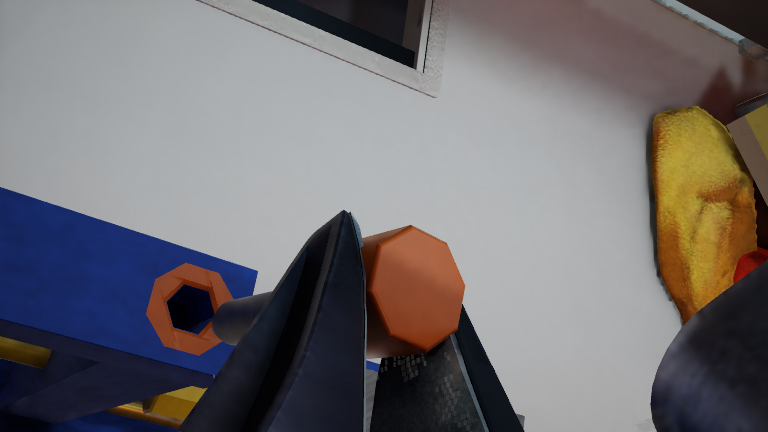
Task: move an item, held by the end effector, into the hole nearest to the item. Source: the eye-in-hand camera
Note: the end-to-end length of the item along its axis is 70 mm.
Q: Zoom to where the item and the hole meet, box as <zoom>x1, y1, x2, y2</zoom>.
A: <zoom>120, 260, 290, 430</zoom>
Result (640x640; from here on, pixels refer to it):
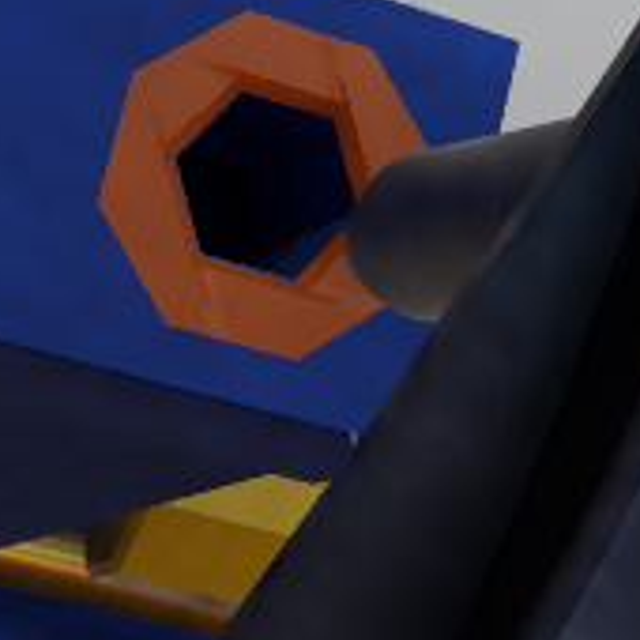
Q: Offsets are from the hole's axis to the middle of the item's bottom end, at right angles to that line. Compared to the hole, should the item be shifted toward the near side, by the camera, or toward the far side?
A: Toward the far side, 4.7 mm.
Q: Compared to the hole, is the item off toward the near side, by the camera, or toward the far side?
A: Toward the near side, 4.7 mm.
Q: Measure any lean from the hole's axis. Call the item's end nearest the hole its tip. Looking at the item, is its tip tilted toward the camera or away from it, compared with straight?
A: toward
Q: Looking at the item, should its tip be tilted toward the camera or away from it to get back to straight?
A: away
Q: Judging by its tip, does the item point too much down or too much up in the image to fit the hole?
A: up
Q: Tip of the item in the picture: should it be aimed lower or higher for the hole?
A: lower
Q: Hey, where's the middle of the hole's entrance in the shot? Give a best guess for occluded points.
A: [272, 183]
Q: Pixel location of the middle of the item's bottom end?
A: [390, 243]
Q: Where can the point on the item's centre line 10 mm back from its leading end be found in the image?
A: [472, 228]
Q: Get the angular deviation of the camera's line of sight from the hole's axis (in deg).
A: 21
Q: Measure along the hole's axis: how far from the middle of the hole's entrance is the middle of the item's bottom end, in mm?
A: 26.1 mm
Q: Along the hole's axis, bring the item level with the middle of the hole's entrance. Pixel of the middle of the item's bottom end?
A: [250, 301]
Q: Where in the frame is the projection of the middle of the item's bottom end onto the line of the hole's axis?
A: [412, 114]
